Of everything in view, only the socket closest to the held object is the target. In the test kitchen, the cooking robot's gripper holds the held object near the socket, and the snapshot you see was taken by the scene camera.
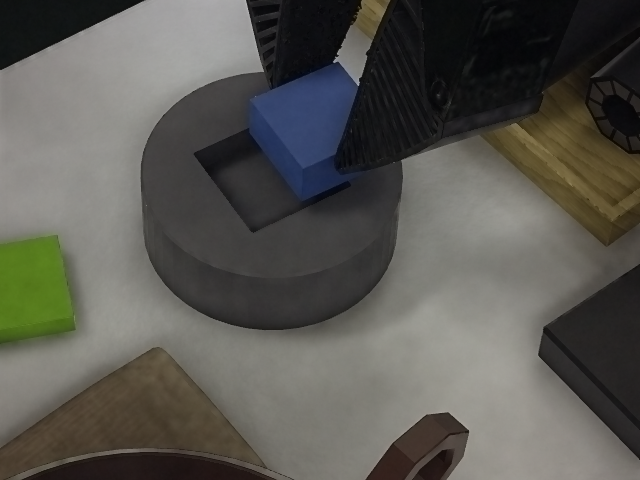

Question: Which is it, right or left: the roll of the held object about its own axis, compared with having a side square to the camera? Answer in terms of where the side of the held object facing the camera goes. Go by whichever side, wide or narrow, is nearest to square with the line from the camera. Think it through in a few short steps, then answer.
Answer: Across its lower end, its midline runs from [274, 167] to [362, 127]
Square to the camera, that would run from [267, 144] to [370, 149]
So it's rolled about 33° right
Final answer: Right

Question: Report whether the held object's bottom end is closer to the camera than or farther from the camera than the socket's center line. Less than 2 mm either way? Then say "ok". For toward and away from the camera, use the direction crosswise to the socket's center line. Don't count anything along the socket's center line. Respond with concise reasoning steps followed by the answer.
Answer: Lower end at [319, 147], socket at [272, 169]
Gap along the axis ≈ 3.2 mm
Pushed straight in, it lands at [318, 155]
Its miss has a component of 15.7 px farther from the camera
Scale that way ≈ 3.36 px/mm
Offset = 15.7 / 3.36 = 4.7 mm
Final answer: Farther
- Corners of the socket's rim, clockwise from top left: [192, 153], [291, 108], [351, 185], [252, 233]
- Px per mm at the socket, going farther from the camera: 3.4
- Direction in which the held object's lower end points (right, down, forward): [-0.03, 0.61, 0.79]
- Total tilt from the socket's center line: 1 degree
